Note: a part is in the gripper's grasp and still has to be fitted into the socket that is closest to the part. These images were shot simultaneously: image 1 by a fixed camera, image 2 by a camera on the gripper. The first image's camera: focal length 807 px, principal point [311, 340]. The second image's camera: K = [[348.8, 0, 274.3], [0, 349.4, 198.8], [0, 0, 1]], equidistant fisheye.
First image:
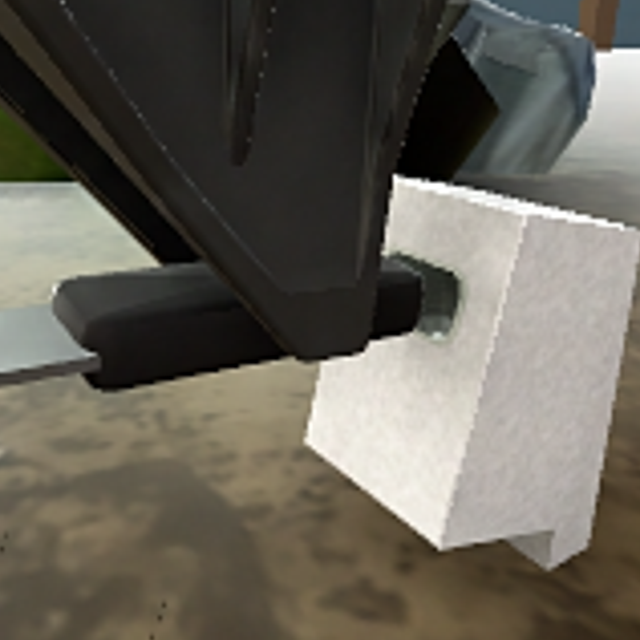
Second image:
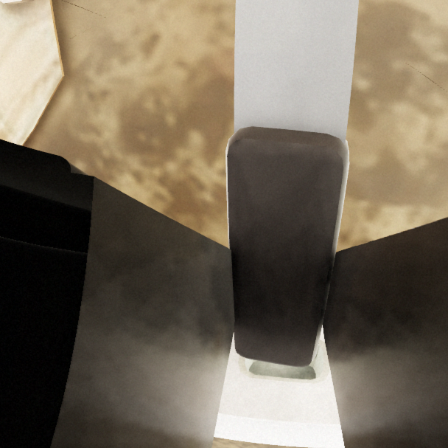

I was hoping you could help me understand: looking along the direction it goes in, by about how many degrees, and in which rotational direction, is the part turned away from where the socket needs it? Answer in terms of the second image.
5° clockwise
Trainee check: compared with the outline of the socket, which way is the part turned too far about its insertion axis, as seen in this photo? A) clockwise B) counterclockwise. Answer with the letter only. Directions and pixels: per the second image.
A
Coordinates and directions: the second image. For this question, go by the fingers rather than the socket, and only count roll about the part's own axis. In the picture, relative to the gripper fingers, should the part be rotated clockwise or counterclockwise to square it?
It should be rotated counterclockwise.
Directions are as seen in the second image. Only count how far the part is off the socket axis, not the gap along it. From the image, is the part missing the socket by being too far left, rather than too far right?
Yes
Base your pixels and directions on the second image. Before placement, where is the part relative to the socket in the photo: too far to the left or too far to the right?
It's too far to the left.
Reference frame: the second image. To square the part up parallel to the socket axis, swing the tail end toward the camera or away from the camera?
toward
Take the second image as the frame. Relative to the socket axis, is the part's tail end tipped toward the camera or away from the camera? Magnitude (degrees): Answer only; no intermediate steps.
away, 10 degrees
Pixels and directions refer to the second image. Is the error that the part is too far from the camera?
No
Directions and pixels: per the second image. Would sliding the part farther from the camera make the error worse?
No
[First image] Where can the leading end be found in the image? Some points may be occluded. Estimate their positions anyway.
[395, 285]
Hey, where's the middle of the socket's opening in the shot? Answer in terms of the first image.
[416, 294]
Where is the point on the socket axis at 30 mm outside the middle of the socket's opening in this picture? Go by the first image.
[273, 285]
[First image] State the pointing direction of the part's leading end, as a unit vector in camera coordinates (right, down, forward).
[0.84, -0.16, 0.52]
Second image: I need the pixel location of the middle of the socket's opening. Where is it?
[284, 357]
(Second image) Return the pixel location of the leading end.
[275, 350]
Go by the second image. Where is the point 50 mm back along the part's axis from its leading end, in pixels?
[287, 162]
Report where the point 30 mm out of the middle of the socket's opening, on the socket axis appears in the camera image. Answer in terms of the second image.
[292, 294]
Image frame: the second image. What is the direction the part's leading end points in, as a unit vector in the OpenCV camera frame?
[-0.04, 0.88, 0.47]
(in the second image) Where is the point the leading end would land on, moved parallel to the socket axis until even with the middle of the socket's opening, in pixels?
[274, 363]
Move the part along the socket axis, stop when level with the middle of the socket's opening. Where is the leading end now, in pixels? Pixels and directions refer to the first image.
[428, 287]
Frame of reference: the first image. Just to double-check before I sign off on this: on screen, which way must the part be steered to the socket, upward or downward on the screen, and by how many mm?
Downward, 1.3 mm
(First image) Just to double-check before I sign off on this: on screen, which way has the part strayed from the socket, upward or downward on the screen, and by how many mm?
Upward, 1.3 mm
